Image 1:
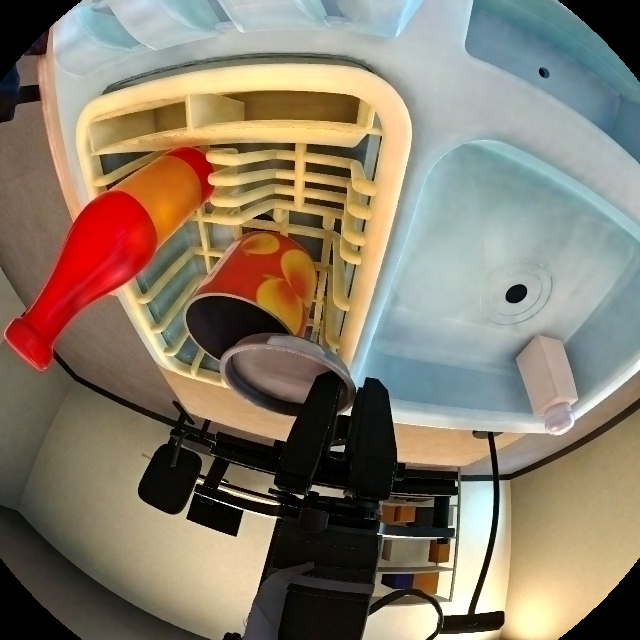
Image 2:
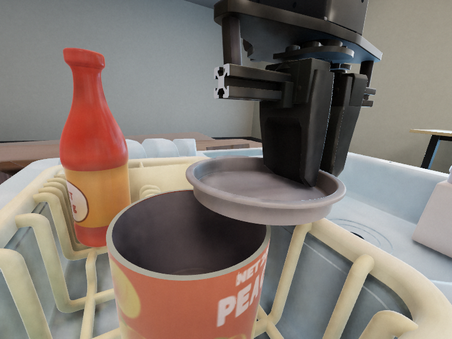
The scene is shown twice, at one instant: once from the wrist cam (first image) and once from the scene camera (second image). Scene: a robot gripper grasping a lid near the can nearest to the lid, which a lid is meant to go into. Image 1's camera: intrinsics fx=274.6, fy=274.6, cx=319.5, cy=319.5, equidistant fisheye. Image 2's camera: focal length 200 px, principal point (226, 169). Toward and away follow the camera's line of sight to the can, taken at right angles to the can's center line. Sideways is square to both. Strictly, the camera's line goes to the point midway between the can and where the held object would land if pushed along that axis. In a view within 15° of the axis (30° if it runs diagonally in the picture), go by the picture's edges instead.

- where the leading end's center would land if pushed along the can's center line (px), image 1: (294, 357)
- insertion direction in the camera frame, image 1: [0.17, -0.72, 0.67]
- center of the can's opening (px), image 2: (193, 218)
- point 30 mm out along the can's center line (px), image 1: (216, 390)
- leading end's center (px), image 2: (259, 190)
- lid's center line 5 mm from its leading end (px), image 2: (260, 180)
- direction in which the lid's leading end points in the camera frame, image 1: [0.16, -0.71, 0.69]
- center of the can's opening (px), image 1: (238, 339)
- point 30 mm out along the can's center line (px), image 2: (194, 147)

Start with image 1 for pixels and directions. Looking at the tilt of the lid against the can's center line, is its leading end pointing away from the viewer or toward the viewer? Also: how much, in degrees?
1.5° away
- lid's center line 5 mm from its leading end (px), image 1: (287, 382)
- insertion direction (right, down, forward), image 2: [-0.06, 0.95, 0.29]
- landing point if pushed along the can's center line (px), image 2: (257, 210)
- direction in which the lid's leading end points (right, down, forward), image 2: [-0.06, 0.96, 0.27]
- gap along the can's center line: 10 mm
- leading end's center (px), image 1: (289, 373)

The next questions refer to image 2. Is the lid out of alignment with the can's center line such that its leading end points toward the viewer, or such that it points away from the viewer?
toward

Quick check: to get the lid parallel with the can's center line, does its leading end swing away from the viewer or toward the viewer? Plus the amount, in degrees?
1.6° away
